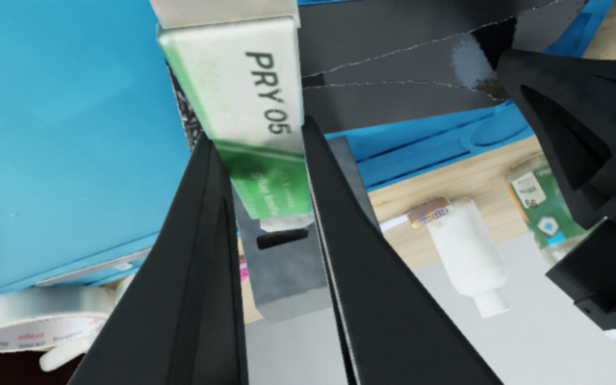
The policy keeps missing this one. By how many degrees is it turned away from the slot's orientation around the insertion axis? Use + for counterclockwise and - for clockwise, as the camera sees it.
-7°
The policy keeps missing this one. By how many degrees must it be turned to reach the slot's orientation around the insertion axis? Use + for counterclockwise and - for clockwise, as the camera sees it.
7°
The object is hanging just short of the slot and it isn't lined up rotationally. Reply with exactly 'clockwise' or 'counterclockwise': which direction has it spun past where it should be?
clockwise
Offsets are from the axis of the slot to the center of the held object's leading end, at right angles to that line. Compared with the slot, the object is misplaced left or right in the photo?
Right
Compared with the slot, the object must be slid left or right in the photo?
Left
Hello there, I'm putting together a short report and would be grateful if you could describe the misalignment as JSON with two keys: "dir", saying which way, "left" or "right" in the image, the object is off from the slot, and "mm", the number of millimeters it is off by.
{"dir": "right", "mm": 2.4}
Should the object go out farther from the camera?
Yes
